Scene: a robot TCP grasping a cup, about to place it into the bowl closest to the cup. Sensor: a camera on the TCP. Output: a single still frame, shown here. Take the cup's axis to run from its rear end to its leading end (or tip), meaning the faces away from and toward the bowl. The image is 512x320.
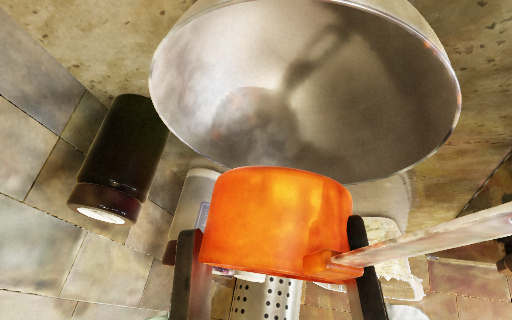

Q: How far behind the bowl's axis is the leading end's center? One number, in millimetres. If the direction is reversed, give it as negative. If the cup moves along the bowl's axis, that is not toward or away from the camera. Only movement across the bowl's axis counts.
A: 0
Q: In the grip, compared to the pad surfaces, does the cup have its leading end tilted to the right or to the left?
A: right
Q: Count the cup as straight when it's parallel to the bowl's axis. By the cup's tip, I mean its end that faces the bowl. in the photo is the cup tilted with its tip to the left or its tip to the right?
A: left
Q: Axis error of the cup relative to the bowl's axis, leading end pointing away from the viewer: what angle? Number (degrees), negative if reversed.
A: -6.0
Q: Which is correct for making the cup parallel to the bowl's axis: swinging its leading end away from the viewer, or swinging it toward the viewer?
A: away
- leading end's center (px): (282, 187)
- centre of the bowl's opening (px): (291, 128)
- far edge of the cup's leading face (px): (280, 202)
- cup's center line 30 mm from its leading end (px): (273, 268)
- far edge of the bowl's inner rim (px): (283, 183)
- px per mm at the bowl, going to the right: 2.4
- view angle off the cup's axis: 73.3°
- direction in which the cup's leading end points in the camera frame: [0.14, -0.92, 0.36]
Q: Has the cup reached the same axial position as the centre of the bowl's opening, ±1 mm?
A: no
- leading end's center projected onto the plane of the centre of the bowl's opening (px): (291, 128)
